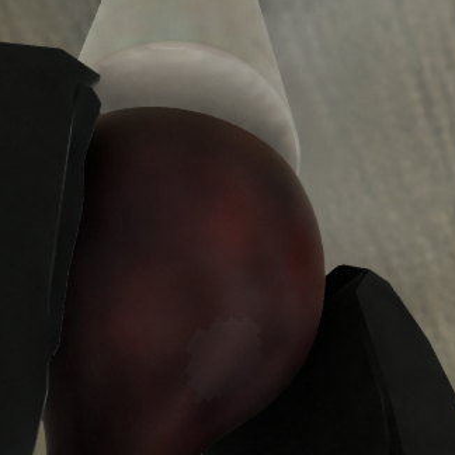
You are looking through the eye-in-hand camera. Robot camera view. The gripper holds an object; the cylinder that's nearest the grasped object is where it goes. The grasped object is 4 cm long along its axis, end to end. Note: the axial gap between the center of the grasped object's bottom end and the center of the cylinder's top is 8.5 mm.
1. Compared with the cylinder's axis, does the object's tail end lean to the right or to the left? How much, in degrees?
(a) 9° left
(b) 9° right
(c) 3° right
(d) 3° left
a
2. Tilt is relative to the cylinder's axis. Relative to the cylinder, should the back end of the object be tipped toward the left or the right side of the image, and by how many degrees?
Toward the right side, 9 degrees
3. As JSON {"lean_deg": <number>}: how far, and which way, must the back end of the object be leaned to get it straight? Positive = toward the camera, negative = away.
{"lean_deg": 25}
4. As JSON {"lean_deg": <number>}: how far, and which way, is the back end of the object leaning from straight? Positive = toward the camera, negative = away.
{"lean_deg": -25}
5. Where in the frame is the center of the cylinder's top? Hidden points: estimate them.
(172, 169)
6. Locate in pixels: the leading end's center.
(175, 202)
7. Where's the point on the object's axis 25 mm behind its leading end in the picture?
(124, 417)
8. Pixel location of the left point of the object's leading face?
(43, 180)
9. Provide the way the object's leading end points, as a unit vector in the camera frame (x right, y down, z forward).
[0.21, -0.72, 0.66]
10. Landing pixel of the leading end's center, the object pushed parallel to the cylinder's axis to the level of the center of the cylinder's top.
(176, 170)
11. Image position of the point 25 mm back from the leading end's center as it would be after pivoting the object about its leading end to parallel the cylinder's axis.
(170, 334)
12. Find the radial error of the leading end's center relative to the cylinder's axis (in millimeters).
0.5 mm
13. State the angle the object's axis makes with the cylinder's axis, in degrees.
26°
